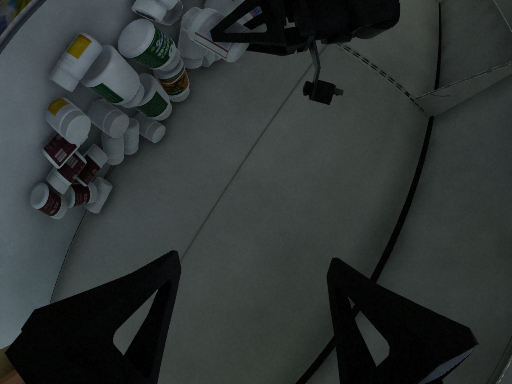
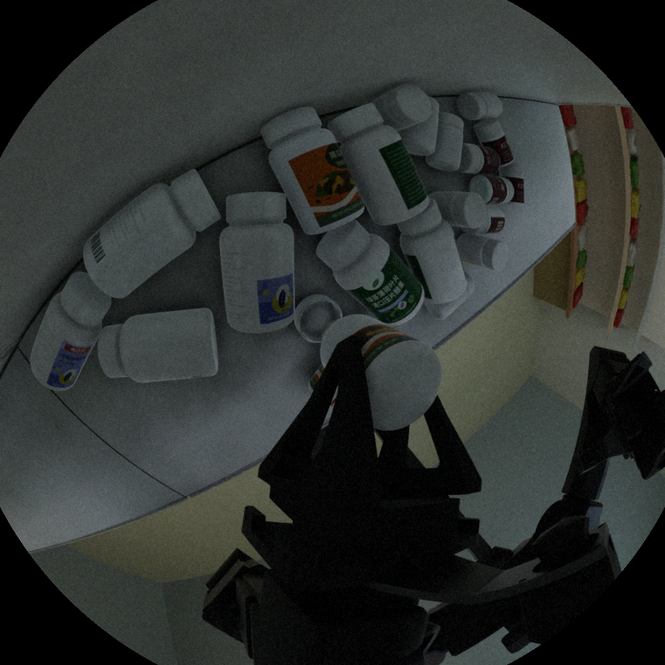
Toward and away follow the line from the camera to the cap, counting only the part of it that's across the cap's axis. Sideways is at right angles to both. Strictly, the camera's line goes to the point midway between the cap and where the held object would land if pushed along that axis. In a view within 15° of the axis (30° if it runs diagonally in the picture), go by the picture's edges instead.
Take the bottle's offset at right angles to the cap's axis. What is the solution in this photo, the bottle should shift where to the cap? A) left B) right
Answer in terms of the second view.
A
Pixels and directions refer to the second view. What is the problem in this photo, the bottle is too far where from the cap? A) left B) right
B
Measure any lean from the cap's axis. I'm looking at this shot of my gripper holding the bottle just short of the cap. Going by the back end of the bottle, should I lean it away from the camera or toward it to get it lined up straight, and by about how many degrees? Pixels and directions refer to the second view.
Away from the camera, 8.2°
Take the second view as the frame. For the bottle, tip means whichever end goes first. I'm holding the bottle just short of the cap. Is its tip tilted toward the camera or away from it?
Away from the camera.
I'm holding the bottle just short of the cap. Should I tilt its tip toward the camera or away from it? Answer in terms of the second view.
Toward the camera.
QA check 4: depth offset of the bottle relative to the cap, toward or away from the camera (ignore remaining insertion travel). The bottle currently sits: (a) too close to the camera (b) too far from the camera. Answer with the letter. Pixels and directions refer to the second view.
b
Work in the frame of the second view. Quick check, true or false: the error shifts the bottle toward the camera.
False
